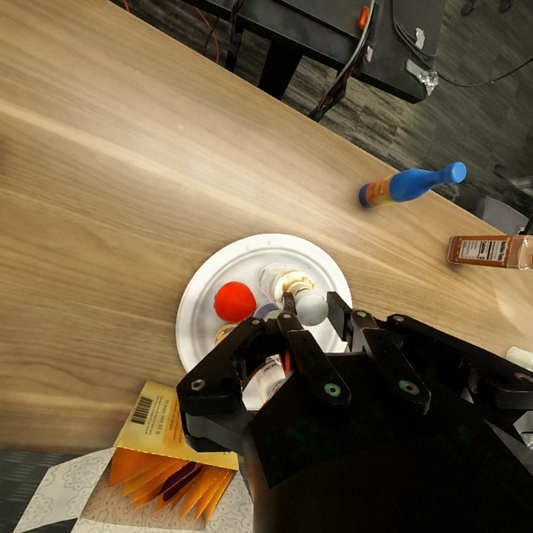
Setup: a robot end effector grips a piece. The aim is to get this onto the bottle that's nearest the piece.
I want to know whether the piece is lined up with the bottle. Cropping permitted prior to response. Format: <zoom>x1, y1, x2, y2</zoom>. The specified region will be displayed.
<zoom>250, 250, 350, 350</zoom>
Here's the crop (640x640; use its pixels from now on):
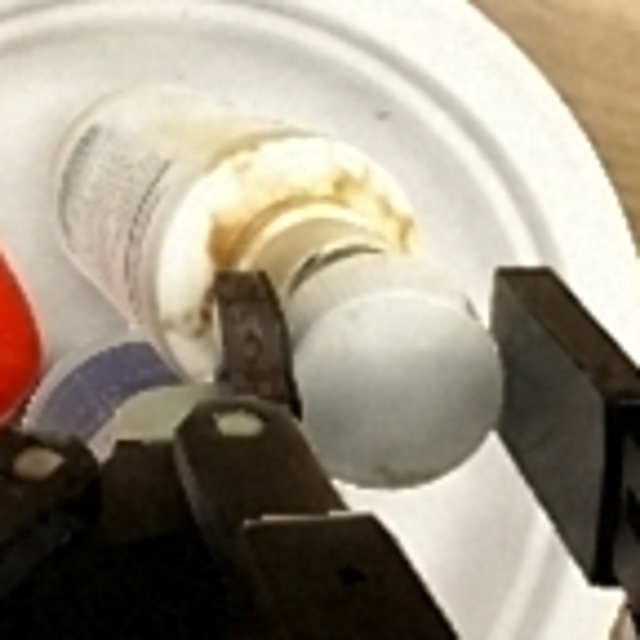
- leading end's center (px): (375, 351)
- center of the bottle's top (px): (352, 317)
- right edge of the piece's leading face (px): (482, 354)
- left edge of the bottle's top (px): (274, 323)
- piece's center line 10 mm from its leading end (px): (393, 389)
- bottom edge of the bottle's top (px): (350, 398)
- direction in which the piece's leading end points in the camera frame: [-0.02, -0.27, 0.96]
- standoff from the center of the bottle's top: 5.4 mm
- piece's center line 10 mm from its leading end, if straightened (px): (412, 377)
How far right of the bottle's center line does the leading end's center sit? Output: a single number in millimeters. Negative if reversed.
0.7
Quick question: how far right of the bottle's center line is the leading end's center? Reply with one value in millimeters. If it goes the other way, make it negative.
0.7
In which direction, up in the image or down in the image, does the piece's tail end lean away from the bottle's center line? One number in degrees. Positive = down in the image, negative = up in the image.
8
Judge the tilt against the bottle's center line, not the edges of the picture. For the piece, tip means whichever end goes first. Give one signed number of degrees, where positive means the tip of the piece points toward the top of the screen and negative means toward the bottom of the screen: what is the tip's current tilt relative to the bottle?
8
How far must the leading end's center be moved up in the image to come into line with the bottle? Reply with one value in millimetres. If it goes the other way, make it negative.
2.9
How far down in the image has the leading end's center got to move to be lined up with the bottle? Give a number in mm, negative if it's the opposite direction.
-2.9
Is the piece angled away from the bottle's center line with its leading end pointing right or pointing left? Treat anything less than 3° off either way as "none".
right
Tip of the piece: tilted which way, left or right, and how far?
13° to the right
